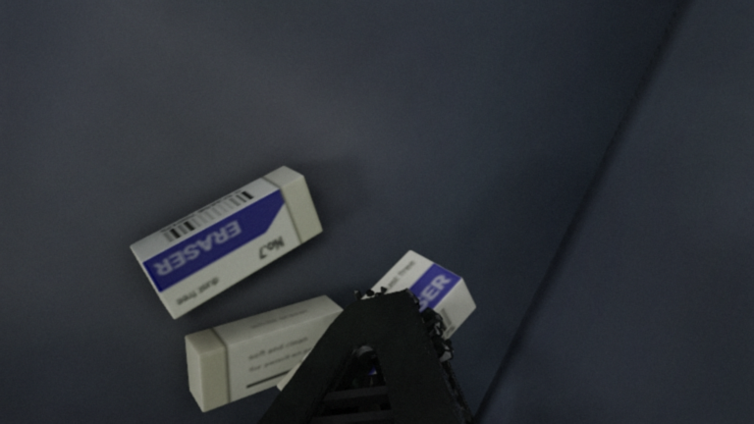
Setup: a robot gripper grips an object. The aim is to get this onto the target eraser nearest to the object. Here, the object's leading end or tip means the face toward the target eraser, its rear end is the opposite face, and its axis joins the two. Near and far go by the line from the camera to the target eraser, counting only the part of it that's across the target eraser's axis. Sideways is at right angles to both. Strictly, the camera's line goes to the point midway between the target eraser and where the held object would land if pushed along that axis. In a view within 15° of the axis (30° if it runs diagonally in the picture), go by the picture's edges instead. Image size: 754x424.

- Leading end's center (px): [355, 326]
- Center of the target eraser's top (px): [241, 245]
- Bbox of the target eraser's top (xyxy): [139, 173, 325, 322]
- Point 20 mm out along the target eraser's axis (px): [279, 279]
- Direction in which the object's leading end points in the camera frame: [-0.61, -0.30, 0.74]
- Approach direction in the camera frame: [-0.58, -0.30, 0.75]
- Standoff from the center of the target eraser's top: 26 mm
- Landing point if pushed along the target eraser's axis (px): [301, 281]

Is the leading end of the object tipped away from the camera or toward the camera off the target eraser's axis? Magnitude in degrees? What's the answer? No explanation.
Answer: 1.3 deg toward

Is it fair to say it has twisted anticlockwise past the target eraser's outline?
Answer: Yes

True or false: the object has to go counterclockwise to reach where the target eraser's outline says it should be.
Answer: False.

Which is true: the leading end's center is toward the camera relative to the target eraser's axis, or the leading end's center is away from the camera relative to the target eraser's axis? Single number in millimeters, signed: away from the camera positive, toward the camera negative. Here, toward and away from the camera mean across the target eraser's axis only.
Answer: 21

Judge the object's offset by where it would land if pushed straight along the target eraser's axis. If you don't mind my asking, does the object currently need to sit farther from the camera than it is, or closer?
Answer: closer
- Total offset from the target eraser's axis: 21 mm
